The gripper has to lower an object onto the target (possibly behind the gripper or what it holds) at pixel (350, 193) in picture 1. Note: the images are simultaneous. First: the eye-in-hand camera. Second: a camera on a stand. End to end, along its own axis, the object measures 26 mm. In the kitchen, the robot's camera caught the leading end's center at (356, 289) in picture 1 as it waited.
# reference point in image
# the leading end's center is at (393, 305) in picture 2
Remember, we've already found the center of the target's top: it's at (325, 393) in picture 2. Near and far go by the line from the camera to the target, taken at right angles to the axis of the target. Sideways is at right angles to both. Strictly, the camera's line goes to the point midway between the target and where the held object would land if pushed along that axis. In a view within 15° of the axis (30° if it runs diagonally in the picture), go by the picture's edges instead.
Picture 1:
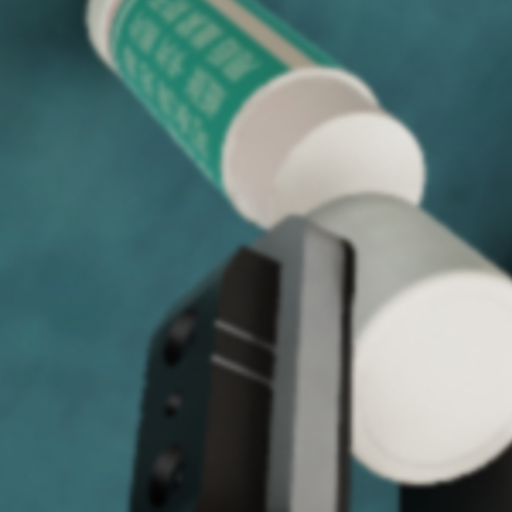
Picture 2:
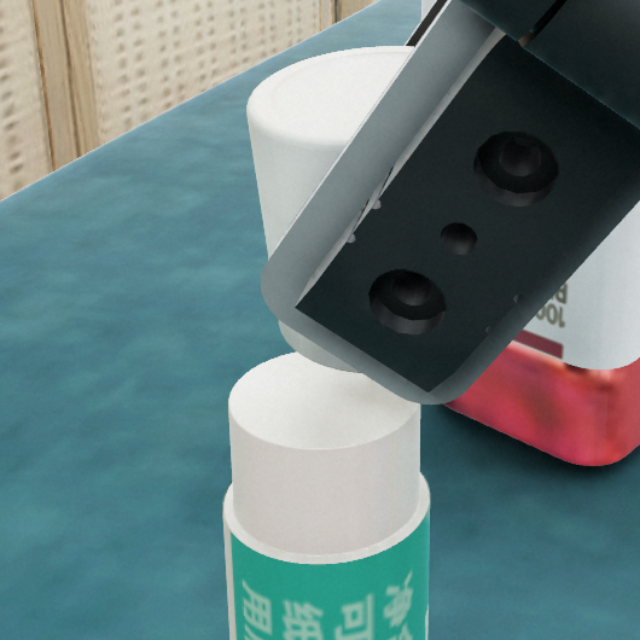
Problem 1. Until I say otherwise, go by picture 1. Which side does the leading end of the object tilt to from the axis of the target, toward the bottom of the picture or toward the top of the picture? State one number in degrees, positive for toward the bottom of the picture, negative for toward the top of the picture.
1
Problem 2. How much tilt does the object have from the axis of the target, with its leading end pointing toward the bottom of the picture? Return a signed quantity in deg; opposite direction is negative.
1
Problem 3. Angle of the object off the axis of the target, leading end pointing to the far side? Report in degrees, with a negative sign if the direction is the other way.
7
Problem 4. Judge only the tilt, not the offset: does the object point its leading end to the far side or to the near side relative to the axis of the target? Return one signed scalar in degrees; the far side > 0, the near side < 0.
7
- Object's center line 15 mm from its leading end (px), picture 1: (406, 340)
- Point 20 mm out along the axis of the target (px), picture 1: (425, 262)
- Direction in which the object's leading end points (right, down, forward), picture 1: [-0.42, -0.42, 0.81]
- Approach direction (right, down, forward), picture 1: [-0.48, -0.50, 0.72]
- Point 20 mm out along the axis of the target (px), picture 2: (320, 234)
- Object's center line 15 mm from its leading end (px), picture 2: (381, 185)
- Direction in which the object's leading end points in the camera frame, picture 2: [0.05, 0.89, 0.45]
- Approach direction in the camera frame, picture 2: [-0.02, 0.94, 0.35]
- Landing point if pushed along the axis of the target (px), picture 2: (393, 403)
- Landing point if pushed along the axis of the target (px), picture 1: (314, 245)
